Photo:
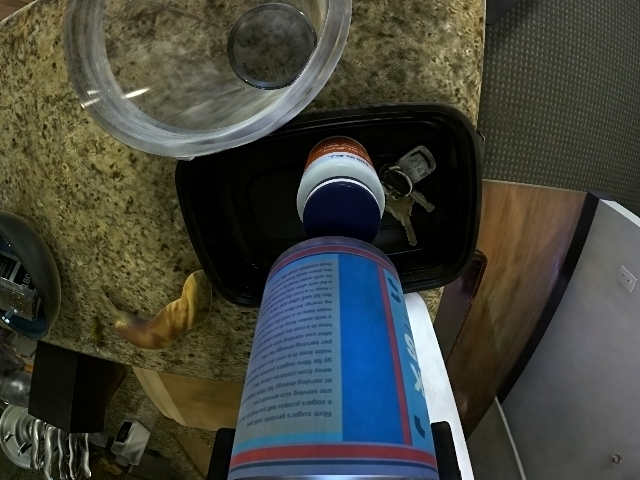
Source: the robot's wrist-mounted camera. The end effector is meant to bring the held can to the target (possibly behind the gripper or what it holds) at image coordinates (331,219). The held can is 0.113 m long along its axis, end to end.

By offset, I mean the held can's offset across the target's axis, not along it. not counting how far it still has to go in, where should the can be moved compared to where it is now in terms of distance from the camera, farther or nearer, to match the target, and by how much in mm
nearer, 8.8 mm
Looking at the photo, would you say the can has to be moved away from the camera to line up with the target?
No
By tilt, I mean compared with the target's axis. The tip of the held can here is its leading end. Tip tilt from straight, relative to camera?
6° toward the camera.
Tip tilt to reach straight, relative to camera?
6° away from the camera.
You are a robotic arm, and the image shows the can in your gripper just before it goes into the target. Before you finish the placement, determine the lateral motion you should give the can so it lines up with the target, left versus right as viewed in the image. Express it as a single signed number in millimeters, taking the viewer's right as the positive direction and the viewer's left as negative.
-1.3 mm
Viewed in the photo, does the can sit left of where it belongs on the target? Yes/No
No
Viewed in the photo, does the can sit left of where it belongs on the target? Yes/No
No
